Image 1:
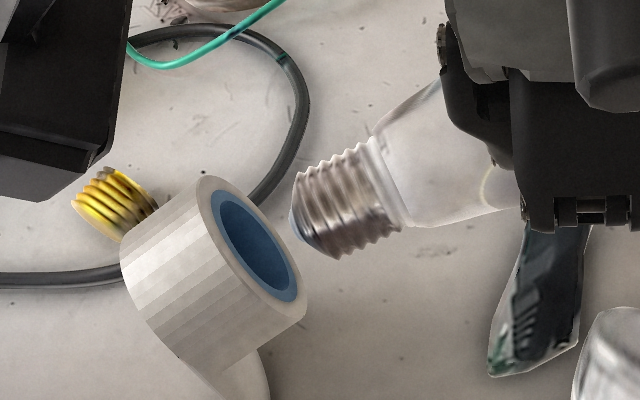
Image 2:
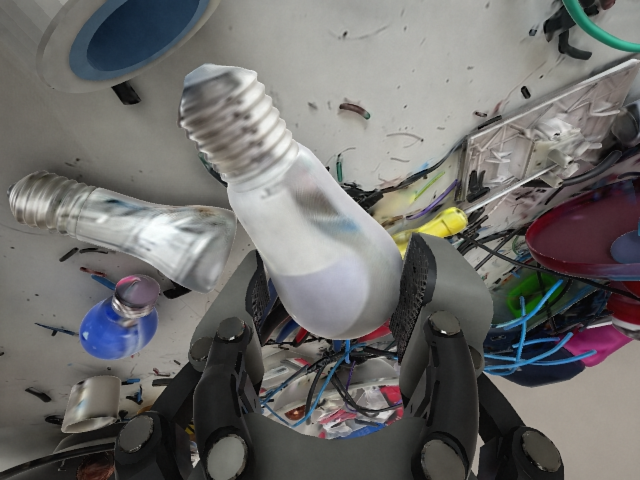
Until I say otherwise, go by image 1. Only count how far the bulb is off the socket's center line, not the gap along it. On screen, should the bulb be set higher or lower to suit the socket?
higher

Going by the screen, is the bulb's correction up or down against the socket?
The correction is up on the screen.

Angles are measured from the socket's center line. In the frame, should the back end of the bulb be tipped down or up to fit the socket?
up

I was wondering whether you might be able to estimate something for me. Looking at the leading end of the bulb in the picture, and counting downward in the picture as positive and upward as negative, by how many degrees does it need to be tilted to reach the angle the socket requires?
+10°

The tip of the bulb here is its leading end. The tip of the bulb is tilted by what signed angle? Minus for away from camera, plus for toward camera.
+7°

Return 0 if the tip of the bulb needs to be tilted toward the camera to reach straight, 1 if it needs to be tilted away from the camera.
1

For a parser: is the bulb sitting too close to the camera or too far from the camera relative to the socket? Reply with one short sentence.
It is too far from the camera.
